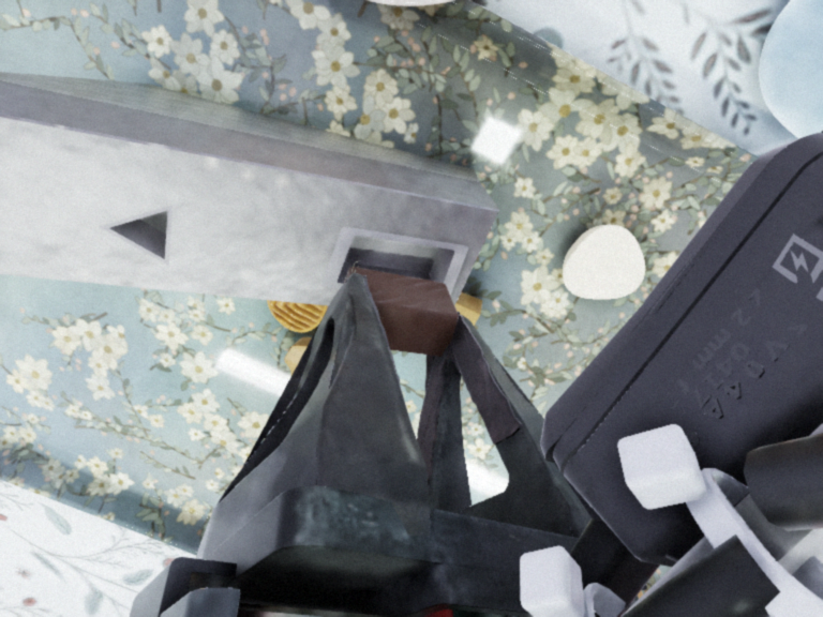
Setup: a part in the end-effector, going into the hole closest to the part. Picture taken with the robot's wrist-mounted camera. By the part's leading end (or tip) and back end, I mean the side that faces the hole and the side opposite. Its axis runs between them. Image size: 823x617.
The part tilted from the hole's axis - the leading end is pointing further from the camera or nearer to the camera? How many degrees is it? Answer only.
Further, 7°
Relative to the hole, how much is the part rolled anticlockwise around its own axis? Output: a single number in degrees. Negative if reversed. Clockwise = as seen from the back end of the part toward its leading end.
0
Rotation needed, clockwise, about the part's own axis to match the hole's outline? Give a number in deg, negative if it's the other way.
0
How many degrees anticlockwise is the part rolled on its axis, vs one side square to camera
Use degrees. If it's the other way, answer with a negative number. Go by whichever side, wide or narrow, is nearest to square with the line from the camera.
-29
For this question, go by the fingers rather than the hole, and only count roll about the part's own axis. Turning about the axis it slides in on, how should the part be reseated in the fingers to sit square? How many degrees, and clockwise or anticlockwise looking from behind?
14 degrees clockwise
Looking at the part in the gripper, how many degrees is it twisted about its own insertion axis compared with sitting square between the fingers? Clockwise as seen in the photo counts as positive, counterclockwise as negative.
-14°
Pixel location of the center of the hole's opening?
[398, 266]
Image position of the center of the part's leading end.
[391, 291]
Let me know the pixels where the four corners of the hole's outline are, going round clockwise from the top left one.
[351, 234], [458, 250], [439, 294], [337, 282]
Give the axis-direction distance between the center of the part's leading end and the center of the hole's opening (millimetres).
11 mm
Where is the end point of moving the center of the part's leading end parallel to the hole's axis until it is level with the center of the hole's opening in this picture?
[385, 271]
